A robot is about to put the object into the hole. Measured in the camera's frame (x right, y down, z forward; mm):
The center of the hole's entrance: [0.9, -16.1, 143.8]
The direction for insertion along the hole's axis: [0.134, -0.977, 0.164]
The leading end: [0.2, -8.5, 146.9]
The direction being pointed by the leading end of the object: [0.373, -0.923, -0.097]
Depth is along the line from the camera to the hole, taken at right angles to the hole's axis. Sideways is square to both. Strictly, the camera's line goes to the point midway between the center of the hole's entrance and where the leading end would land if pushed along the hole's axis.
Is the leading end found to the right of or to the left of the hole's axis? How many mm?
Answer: 0.3 mm right
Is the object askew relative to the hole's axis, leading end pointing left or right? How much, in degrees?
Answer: 14° right
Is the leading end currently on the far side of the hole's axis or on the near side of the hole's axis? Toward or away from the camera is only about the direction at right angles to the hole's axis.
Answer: Far side
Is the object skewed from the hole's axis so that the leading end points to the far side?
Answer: No
